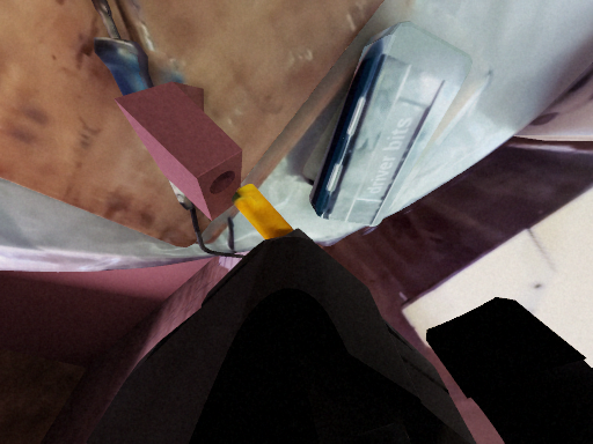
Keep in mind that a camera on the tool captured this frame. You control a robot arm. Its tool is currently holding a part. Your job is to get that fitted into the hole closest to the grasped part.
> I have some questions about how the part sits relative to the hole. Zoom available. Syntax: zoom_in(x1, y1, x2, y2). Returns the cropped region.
zoom_in(170, 130, 290, 250)
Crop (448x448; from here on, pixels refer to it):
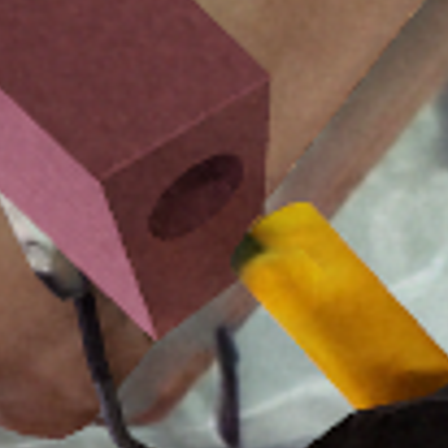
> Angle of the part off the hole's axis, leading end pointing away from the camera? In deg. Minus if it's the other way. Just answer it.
4.5
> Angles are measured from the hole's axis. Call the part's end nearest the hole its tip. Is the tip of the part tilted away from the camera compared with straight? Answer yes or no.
yes
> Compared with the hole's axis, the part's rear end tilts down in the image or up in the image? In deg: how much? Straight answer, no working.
down, 4.1 degrees
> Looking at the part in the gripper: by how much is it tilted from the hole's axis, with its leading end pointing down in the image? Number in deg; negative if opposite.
-4.1
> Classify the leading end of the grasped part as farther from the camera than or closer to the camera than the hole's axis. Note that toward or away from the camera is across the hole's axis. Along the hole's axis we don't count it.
farther
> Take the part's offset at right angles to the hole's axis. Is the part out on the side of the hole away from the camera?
Yes
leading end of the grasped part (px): (255, 218)
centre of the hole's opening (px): (198, 197)
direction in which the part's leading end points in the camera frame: [-0.67, -0.74, 0.08]
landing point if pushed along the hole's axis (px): (231, 195)
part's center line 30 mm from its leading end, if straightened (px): (378, 336)
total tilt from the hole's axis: 6.1 degrees
